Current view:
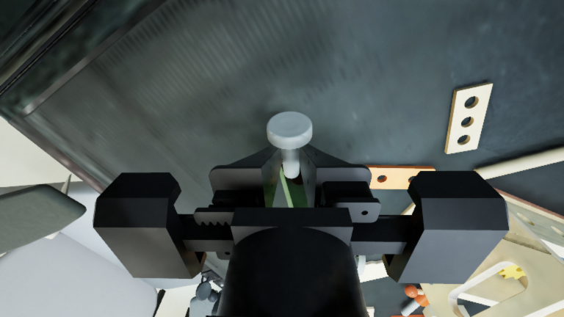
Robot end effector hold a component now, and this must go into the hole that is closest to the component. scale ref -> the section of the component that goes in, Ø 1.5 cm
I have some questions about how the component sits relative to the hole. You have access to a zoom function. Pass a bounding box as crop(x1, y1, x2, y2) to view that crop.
crop(230, 130, 330, 230)
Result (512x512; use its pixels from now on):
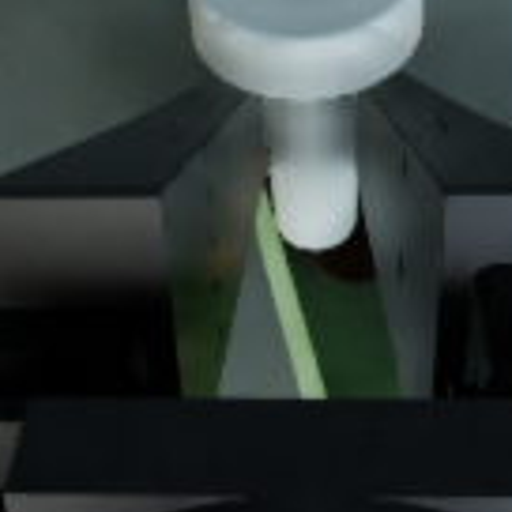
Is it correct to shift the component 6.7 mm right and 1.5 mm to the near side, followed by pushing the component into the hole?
Not yet. Tilt the component's back end 3° to the near side, pivoting on its leading end. Then make that move, and guide it straight in.
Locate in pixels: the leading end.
(315, 219)
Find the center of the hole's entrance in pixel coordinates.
(355, 243)
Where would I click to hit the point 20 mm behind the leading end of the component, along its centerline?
(312, 139)
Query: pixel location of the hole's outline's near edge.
(356, 281)
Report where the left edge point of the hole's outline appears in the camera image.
(310, 244)
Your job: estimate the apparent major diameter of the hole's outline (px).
90
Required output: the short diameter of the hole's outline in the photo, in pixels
73
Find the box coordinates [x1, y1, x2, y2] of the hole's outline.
[310, 207, 400, 281]
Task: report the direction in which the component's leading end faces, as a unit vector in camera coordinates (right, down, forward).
[0.06, 0.69, 0.72]
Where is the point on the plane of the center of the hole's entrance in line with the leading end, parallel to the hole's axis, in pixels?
(316, 237)
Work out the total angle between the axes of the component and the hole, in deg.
3
